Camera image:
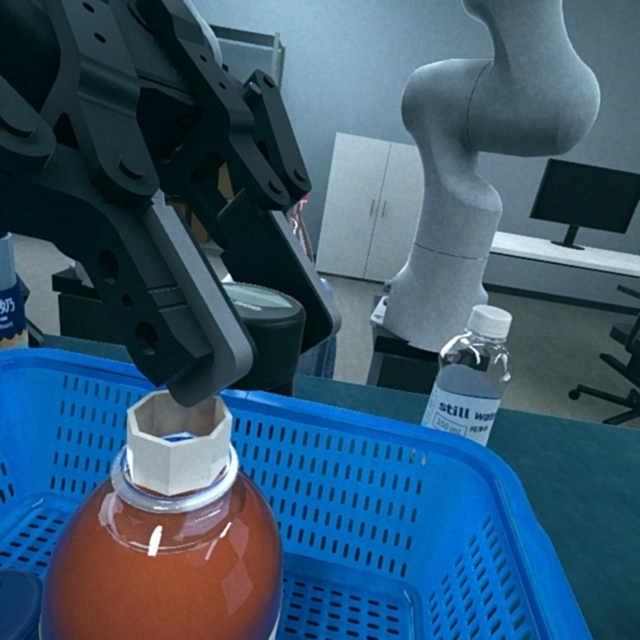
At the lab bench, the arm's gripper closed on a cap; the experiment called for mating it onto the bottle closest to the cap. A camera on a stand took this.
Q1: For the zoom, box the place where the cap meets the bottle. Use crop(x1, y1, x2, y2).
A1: crop(110, 220, 410, 520)
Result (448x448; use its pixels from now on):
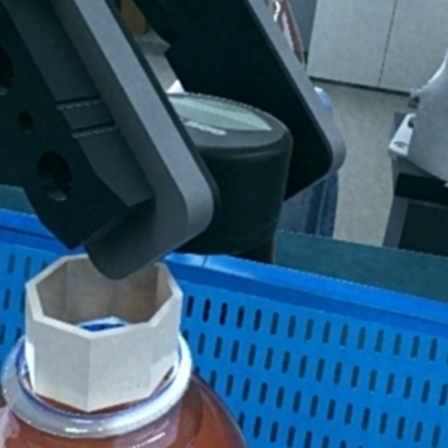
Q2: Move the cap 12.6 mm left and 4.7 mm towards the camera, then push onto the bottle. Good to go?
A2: No. Swing the cap's rear end 3.0° left and 2.4° towards the camera, pivoting on its lower end. Then make that move, and guide it straight on.
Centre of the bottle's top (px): (106, 289)
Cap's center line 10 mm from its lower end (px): (198, 157)
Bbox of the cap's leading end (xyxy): [96, 175, 277, 257]
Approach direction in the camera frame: [-0.16, 0.92, 0.36]
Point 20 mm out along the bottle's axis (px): (111, 181)
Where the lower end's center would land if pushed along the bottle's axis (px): (183, 275)
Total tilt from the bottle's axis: 3.8°
